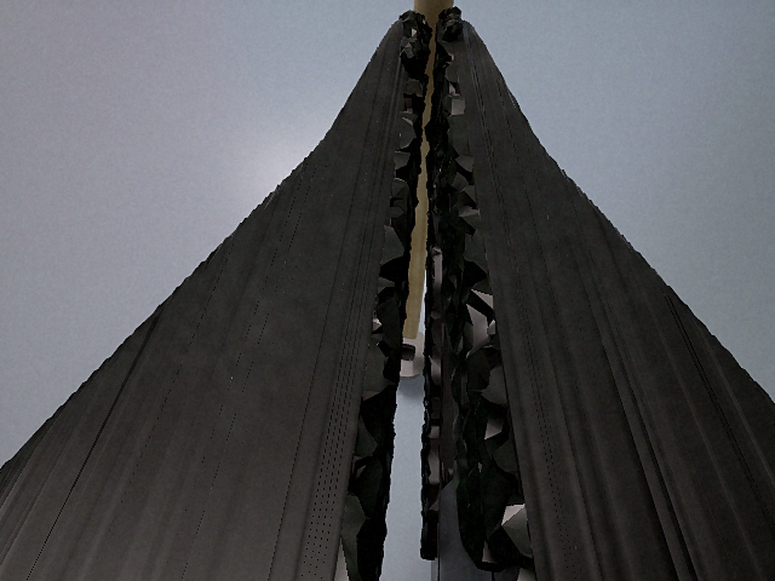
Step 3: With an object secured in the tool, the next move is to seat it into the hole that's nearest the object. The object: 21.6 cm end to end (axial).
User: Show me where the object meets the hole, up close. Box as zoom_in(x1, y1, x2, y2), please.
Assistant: zoom_in(330, 260, 460, 390)
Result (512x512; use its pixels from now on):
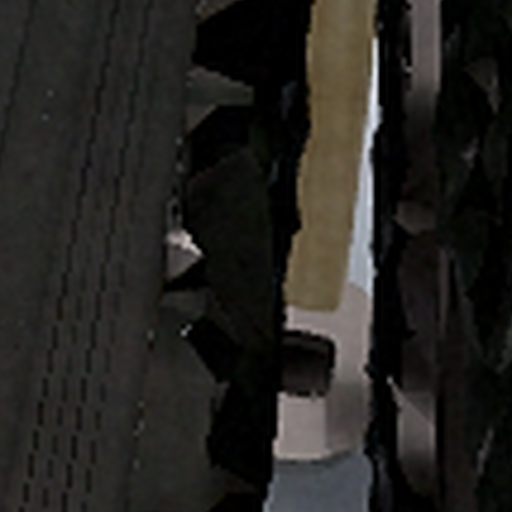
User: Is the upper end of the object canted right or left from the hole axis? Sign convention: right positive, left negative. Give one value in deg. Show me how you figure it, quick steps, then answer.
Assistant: Leading end at (313, 281)
50 mm back along its center line: (323, 139)
If it were straight, that would be at (327, 207)
The difference has a component of 3.1 px left
At about 11.56 px/mm, that's 3.1 / 11.56 = 0.3 mm
Its upper end leans asin(0.3 / 50) = 0° that way
Answer: 0
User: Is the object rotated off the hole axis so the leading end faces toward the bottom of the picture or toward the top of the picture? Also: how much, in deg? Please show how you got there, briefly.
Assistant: Leading end at (313, 281)
50 mm back along its center line: (323, 139)
If it were straight, that would be at (327, 207)
The difference has a component of 69.0 px toward the top of the picture
At about 11.38 px/mm, that's 69.0 / 11.38 = 6.1 mm
Its upper end leans asin(6.1 / 50) = 7° that way, so its leading end points toward the bottom of the picture
Answer: Down, 7°
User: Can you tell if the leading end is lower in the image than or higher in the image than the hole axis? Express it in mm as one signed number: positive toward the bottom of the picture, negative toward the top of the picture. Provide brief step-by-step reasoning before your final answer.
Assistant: Leading end at (313, 281), hole at (301, 363)
Gap along the axis ≈ 32.9 mm
Pushed straight in, it lands at (307, 316)
Its miss has a component of 47.8 px toward the top of the picture
Scale that way ≈ 8.23 px/mm
Offset = 47.8 / 8.23 = 5.8 mm
Answer: -5.8
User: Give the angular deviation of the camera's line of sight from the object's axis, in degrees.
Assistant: 14°
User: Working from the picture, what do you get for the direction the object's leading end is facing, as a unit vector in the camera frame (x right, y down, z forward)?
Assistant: [0.02, 0.31, 0.95]
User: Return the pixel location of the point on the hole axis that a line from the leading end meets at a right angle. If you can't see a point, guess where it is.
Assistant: (307, 335)
